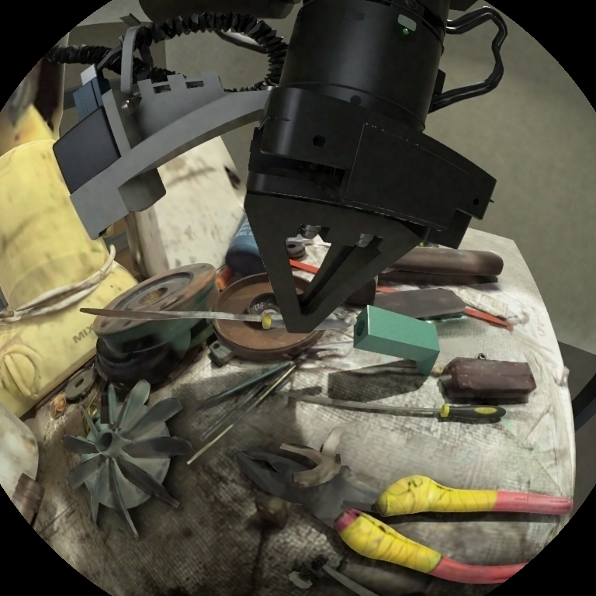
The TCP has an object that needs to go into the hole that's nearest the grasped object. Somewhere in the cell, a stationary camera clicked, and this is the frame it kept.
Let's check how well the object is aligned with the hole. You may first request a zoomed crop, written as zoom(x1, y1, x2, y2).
zoom(290, 280, 390, 380)
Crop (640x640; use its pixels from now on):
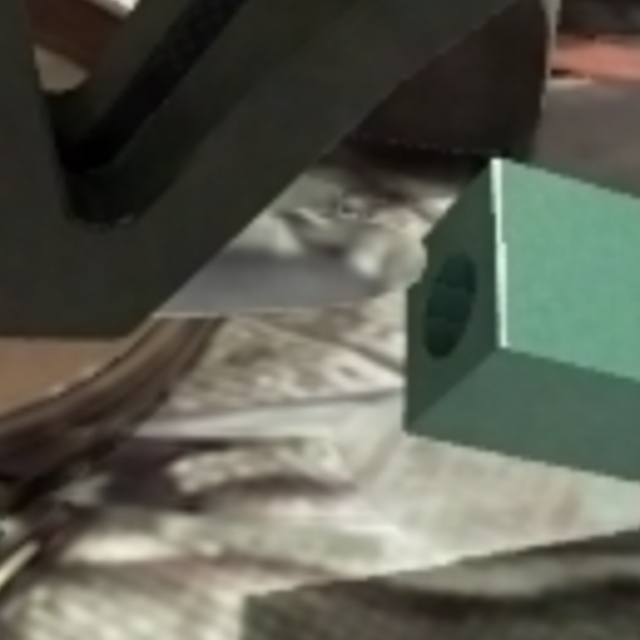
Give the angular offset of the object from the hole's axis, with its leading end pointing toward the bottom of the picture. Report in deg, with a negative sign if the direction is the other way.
-13
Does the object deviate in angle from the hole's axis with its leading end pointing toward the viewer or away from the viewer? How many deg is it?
away, 6 degrees
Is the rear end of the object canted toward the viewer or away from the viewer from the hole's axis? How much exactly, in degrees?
toward, 6 degrees
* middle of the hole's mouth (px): [449, 305]
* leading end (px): [417, 259]
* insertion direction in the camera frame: [0.96, 0.26, 0.14]
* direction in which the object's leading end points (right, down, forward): [0.97, 0.03, 0.25]
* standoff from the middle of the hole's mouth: 3.7 mm
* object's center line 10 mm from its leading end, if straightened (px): [320, 234]
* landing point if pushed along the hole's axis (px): [452, 268]
